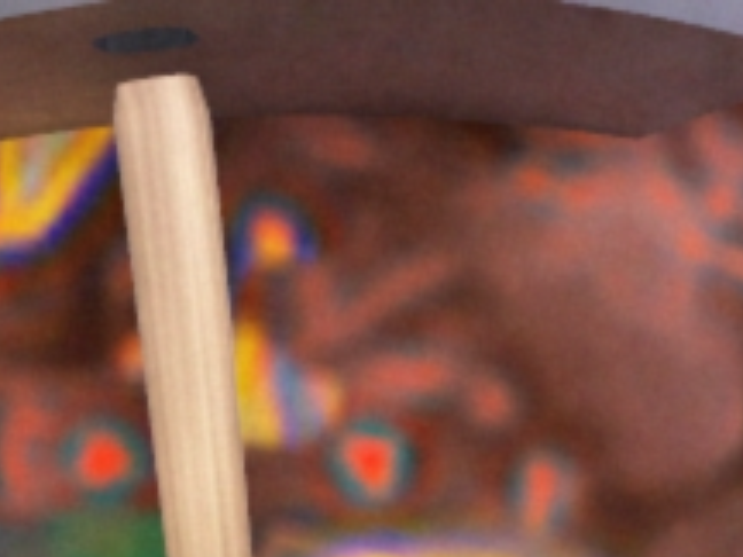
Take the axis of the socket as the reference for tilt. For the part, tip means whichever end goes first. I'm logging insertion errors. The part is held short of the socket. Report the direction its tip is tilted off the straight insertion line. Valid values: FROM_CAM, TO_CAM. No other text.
TO_CAM

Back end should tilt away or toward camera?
toward

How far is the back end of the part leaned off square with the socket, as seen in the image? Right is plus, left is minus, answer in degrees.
2.6°

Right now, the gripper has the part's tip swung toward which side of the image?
Left

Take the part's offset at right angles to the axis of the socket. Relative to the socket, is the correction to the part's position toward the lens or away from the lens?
Away from the lens
